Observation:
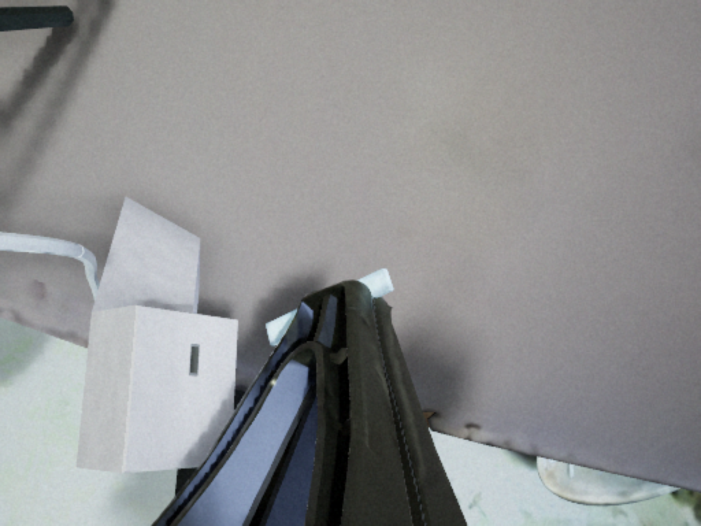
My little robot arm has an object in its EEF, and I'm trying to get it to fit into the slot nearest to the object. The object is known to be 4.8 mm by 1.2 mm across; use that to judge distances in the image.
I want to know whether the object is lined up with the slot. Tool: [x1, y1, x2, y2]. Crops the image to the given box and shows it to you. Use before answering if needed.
[120, 270, 300, 450]
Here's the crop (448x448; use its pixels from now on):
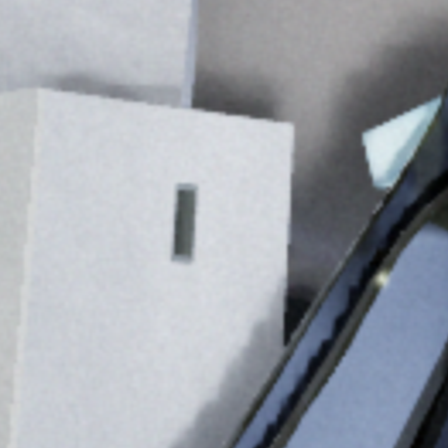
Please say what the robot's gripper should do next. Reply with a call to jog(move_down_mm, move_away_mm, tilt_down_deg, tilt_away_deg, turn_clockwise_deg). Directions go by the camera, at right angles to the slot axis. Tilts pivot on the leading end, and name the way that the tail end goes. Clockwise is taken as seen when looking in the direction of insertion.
jog(3.8, -8.3, 15, -1, 4)
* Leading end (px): (372, 161)
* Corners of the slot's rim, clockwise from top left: (177, 189), (195, 191), (191, 256), (173, 255)
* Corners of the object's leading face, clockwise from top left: (361, 133), (372, 134), (383, 189), (372, 189)
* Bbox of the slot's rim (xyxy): [173, 189, 195, 256]
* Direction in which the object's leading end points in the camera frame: [-0.74, 0.38, 0.56]
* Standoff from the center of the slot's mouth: 14.0 mm
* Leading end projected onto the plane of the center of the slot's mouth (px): (260, 171)
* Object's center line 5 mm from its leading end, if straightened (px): (416, 157)
